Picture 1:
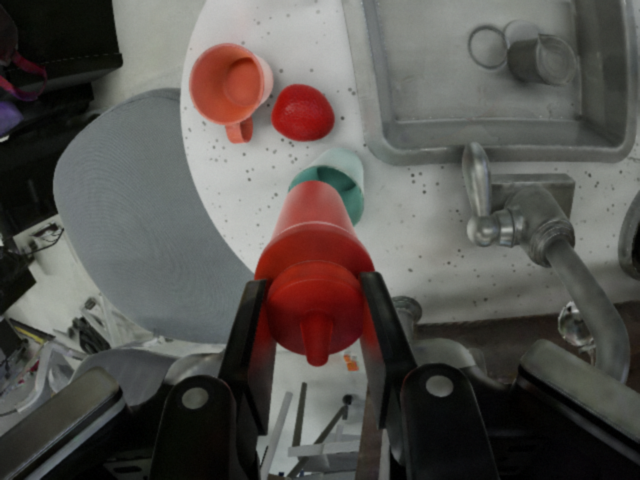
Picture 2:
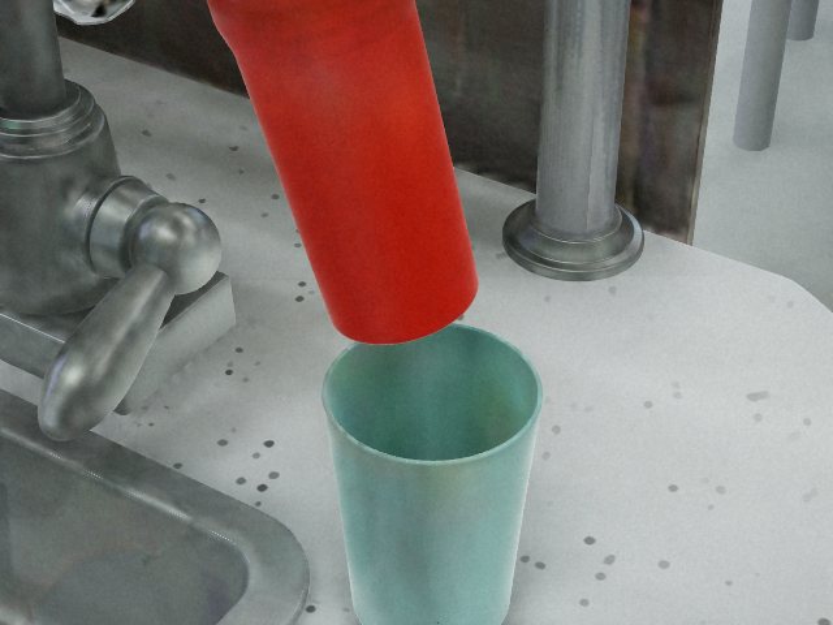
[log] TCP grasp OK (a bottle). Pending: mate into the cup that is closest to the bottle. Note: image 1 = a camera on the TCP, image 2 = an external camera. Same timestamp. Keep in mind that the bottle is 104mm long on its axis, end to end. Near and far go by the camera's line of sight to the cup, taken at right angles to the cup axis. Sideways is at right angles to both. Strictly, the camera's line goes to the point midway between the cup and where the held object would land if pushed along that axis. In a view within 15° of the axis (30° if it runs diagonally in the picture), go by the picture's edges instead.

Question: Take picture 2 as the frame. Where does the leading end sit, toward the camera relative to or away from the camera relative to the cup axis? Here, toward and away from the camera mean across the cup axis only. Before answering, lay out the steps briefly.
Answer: Picture 2: leading end at [405, 302], cup at [432, 388]
Picture 1: leading end at [313, 209], cup at [324, 203]
Let g be the gap along the axis, d the offset away from picture 2's camera, and s the offset to the right in picture 2
s ≈ -5.6 mm
In picture 2 it looks 17.4 mm out along the axis: 0.76 g + 0.64 d + 0.01 s = 17.4
In picture 1 it looks -4.1 mm across the axis (right is positive): 0.9 d - 0.44 s = -4.1
Solving: g = 29.1 mm, d = -7.3 mm
So: Toward
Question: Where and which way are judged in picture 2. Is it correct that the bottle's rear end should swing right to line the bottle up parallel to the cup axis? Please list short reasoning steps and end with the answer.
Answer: Leading end at [405, 302]
50 mm back along its center line: [341, 84]
If it were straight, that would be at [404, 85]
The difference has a component of 63.4 px left
At about 5.41 px/mm, that's 63.4 / 5.41 = 11.7 mm
Its rear end leans asin(11.7 / 50) = 14° that way, so its leading end points right
So: Yes
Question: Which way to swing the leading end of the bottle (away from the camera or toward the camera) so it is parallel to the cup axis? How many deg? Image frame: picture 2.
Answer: Away, 4°
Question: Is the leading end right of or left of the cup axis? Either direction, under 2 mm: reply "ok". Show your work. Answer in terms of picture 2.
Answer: Leading end at [405, 302], cup at [432, 388]
Gap along the axis ≈ 29.0 mm
Pushed straight in, it lands at [406, 410]
Its miss has a component of 25.9 px left
Scale that way ≈ 4.63 px/mm
Offset = 25.9 / 4.63 = 5.6 mm
So: Left
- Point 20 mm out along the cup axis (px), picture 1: [318, 217]
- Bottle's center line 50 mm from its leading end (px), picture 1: [314, 252]
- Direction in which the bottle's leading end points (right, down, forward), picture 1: [-0.03, -0.41, 0.91]
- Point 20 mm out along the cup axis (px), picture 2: [432, 315]
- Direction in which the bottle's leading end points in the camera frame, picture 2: [0.24, 0.81, 0.54]
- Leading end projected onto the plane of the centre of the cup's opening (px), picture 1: [323, 188]
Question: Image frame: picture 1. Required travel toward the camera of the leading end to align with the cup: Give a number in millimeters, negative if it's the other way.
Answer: -8.2
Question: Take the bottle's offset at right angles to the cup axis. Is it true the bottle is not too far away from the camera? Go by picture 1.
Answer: Yes
